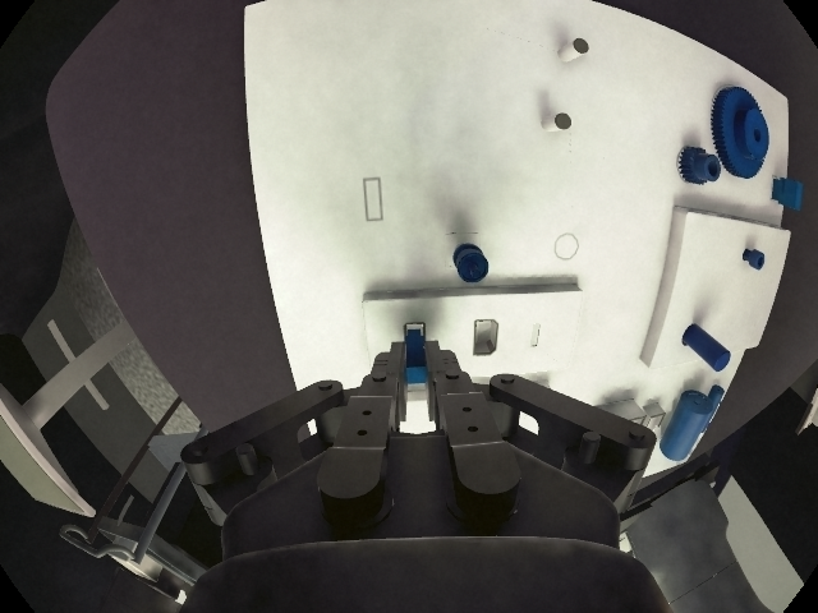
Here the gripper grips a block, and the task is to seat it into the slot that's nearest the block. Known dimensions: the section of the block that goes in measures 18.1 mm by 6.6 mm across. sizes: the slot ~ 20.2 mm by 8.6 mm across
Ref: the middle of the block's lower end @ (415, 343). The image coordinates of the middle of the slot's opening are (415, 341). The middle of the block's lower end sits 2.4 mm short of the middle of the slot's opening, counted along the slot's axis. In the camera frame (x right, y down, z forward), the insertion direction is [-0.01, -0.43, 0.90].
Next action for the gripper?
It's lined up and straight, so guide it straight in.
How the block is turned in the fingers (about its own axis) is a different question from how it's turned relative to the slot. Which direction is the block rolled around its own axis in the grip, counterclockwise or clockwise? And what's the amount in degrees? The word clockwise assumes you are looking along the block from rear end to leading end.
counterclockwise, 3 degrees
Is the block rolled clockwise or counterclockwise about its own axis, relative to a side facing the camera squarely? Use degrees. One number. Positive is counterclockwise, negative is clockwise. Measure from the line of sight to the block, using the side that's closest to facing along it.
+2
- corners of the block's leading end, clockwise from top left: (407, 329), (420, 328), (423, 357), (410, 358)
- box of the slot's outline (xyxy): [406, 323, 424, 358]
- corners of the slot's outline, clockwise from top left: (406, 324), (423, 323), (424, 357), (408, 358)
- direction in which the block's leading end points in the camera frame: [-0.01, -0.45, 0.89]
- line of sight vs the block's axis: 33 degrees
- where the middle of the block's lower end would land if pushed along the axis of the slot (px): (415, 341)
